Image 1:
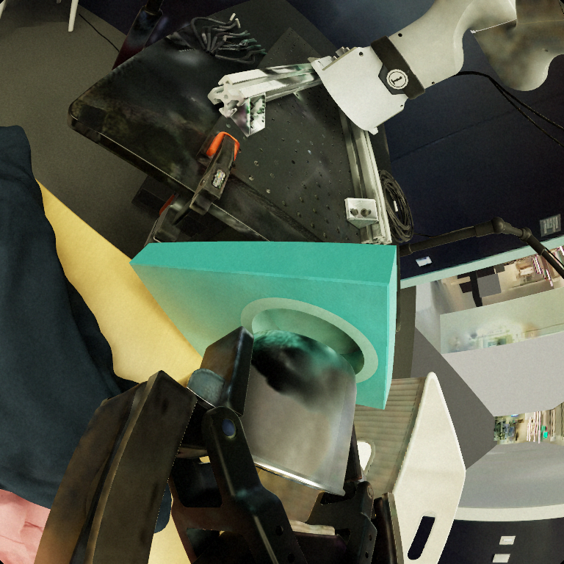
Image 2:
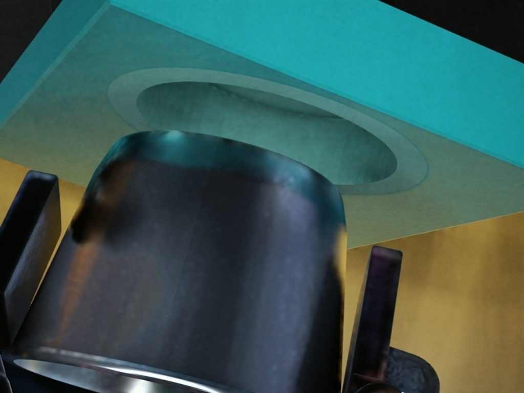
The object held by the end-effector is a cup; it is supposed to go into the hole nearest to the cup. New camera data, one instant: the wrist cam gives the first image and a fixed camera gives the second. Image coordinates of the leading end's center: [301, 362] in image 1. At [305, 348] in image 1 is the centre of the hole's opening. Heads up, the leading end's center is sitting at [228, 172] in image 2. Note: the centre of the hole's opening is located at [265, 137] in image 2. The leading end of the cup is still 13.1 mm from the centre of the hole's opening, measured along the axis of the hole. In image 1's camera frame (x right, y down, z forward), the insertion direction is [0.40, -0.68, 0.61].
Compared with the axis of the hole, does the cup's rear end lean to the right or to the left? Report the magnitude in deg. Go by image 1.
right, 1.5°

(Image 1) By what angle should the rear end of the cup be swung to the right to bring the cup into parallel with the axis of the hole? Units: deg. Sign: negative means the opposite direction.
-1.5

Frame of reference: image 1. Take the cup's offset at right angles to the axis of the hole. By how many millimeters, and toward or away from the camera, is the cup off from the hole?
9.7 mm toward the camera.
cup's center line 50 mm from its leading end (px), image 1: [260, 454]
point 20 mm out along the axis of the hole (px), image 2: [246, 212]
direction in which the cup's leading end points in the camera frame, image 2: [0.22, -0.94, 0.26]

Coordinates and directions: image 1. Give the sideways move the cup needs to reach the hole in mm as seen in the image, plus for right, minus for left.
-0.7 mm

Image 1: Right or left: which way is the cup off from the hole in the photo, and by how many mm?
Right, 0.7 mm
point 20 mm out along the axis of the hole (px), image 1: [291, 379]
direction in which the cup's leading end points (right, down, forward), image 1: [0.38, -0.69, 0.61]

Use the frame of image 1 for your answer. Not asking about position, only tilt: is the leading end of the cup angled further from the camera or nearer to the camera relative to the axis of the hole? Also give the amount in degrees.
nearer, 0.3°

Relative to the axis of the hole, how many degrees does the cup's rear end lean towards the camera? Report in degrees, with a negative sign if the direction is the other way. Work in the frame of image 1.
-0.3
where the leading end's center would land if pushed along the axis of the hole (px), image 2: [242, 122]
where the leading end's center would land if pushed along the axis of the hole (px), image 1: [310, 341]

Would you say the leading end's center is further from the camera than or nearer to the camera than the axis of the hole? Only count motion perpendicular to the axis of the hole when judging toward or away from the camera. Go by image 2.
nearer

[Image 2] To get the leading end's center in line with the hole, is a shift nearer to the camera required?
no
